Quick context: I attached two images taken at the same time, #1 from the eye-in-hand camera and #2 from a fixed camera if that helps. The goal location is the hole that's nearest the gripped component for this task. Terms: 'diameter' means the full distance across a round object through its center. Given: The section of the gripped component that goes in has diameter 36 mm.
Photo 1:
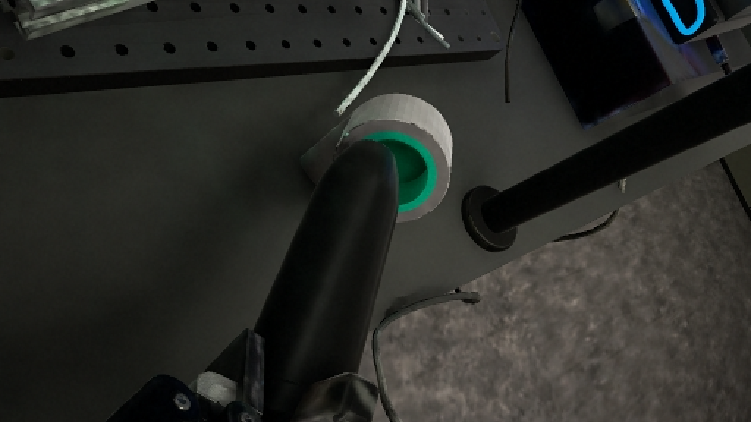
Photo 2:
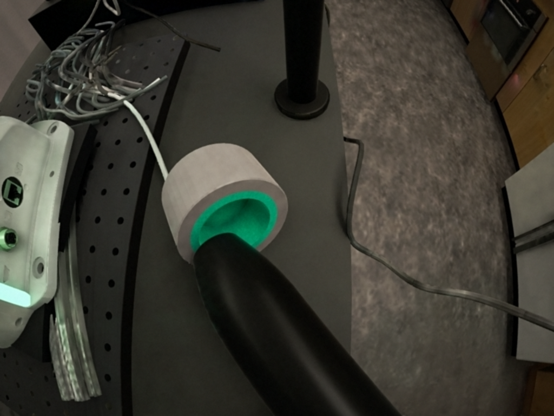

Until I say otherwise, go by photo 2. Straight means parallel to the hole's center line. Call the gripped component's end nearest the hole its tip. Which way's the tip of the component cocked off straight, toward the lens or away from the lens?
Toward
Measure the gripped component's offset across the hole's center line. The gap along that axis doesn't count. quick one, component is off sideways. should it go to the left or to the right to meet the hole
to the right
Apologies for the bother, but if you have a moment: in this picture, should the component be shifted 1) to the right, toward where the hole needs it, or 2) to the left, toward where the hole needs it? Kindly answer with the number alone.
1
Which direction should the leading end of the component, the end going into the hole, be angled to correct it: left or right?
right
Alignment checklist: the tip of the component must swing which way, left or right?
right
